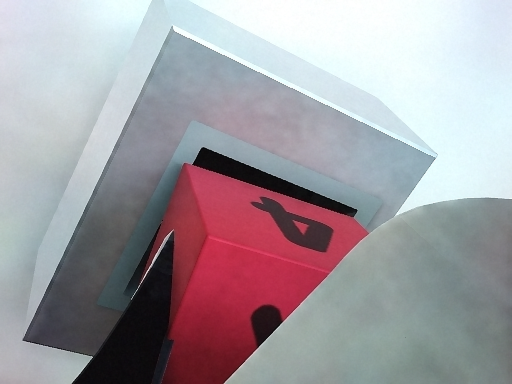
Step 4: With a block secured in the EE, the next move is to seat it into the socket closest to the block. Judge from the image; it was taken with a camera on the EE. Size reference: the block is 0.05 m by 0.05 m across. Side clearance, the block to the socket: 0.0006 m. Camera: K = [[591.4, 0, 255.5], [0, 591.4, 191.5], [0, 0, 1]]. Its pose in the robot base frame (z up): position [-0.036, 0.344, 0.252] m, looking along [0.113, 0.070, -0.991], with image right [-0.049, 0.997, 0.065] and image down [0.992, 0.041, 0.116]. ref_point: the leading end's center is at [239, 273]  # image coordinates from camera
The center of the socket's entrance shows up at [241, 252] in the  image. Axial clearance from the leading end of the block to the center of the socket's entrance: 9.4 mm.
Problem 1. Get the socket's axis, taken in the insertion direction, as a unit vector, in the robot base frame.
[-0.39, -0.17, -0.91]
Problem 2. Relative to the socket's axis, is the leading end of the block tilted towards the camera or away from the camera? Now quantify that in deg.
12 degrees away
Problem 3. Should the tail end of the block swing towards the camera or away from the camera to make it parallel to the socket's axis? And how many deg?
12 degrees away
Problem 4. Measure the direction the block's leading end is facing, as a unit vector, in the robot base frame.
[-0.19, -0.14, -0.97]
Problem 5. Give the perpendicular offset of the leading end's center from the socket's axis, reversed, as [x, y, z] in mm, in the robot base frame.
[-0.4, 2.3, -0.3]
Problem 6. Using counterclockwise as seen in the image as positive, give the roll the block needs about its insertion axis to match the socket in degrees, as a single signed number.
-5
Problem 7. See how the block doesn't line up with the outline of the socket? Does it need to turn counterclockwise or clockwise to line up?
clockwise
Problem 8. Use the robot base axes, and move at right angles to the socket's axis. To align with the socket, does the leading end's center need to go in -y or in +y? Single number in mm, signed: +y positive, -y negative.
+2
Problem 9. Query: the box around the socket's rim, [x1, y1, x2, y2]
[122, 146, 358, 336]
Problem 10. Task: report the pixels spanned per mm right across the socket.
3.5
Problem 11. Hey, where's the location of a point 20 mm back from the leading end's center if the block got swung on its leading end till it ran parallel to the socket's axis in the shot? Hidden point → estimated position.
[254, 323]
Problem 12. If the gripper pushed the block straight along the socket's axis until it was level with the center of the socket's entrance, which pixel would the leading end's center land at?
[233, 253]
